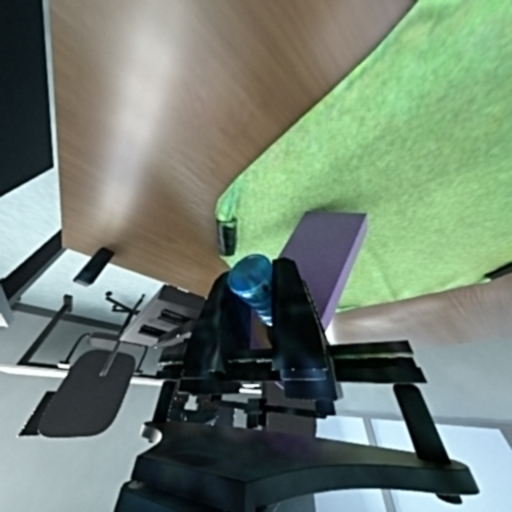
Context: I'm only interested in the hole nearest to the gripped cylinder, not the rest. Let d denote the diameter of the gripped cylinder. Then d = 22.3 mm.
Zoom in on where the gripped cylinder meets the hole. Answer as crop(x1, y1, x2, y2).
crop(210, 240, 350, 380)
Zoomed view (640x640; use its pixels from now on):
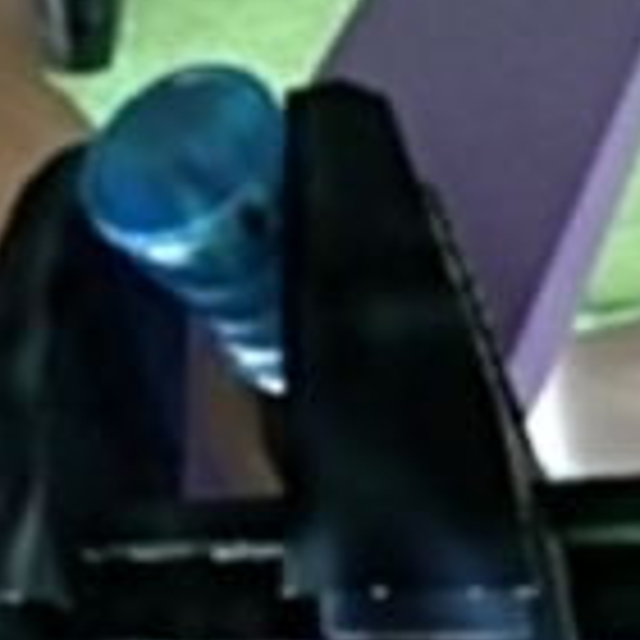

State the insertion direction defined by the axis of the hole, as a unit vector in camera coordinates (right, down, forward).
[0.43, 0.59, 0.68]

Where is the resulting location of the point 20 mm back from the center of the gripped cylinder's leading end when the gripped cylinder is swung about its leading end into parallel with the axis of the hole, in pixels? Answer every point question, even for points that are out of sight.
(234, 232)

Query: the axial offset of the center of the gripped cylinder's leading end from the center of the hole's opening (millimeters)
10.4 mm

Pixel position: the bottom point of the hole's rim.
(325, 492)

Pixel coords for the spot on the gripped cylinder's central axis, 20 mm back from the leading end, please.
(235, 221)

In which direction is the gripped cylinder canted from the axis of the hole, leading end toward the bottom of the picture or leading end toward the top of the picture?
down

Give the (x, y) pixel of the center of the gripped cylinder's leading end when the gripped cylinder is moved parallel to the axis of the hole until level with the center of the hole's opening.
(324, 333)

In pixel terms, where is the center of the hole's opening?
(315, 380)

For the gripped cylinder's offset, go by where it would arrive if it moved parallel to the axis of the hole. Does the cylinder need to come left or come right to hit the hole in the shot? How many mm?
Left, 1.8 mm

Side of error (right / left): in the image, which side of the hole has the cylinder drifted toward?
Right

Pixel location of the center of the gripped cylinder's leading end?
(297, 303)

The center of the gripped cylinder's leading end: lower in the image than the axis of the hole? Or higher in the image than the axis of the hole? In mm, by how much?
higher, 6.1 mm
